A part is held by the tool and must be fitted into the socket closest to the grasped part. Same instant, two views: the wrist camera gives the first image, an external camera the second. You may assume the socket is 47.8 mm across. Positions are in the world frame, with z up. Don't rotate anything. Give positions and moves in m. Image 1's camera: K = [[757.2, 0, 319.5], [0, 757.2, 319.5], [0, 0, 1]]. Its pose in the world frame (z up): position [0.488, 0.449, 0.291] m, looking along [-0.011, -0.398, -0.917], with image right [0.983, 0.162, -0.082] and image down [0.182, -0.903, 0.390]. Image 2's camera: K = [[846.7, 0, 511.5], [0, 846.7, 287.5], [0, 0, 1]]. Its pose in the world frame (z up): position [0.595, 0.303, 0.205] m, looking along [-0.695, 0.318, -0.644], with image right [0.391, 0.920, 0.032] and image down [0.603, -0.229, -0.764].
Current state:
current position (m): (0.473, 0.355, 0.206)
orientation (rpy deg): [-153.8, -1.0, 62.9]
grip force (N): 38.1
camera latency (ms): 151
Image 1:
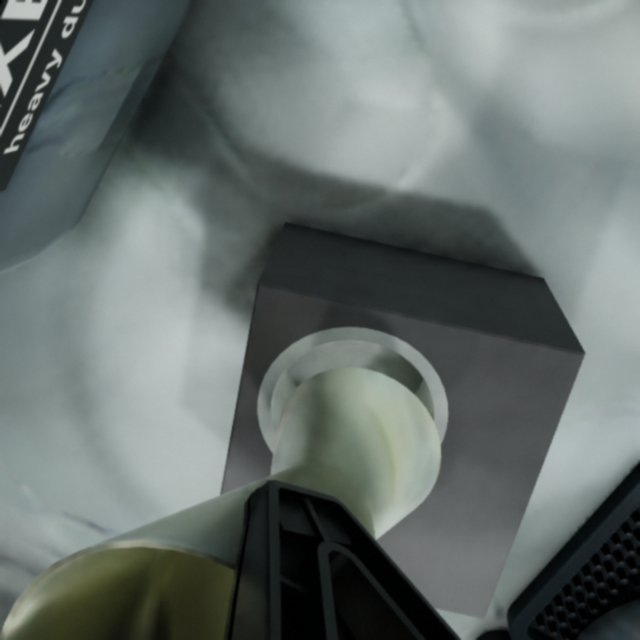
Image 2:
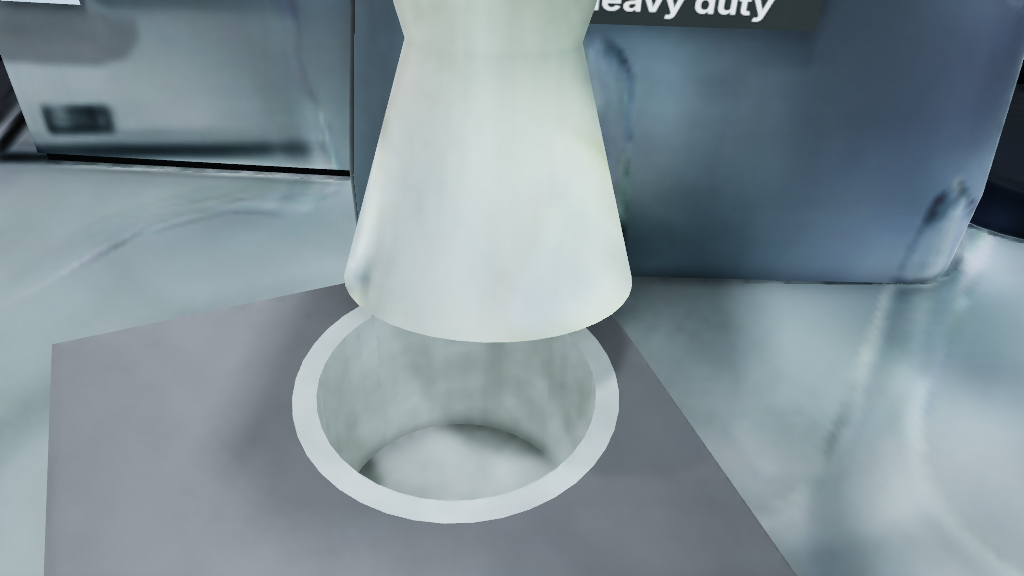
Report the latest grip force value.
38.1 N
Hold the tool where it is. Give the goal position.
(0.473, 0.355, 0.206)
